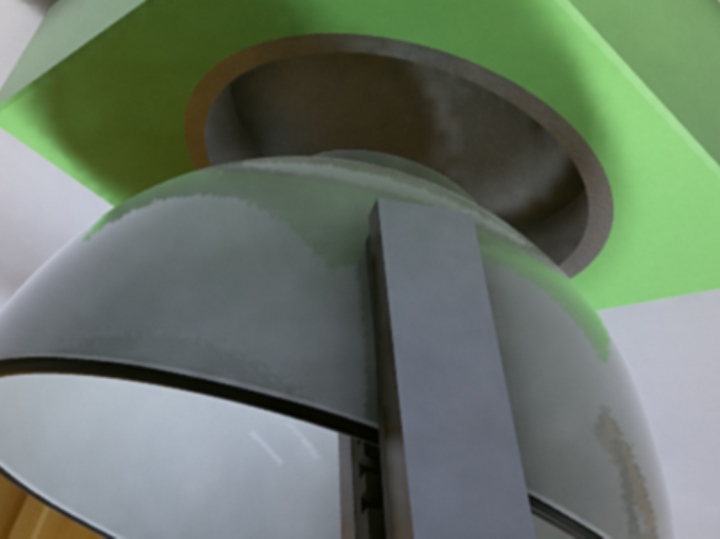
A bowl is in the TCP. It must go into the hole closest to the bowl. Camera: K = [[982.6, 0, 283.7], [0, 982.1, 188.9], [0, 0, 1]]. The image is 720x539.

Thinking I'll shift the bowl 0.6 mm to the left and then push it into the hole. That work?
Yes. It's already straight, so go ahead.
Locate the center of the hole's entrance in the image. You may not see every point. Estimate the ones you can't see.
(387, 188)
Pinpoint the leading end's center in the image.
(382, 215)
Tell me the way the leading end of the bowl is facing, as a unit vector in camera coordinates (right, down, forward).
[0.29, -0.80, 0.53]
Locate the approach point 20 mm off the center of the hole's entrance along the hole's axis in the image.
(361, 275)
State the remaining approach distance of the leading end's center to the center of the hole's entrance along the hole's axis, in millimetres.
6.0 mm
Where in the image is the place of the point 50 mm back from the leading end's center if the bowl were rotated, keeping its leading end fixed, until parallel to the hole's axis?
(307, 463)
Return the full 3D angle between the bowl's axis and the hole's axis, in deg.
0°
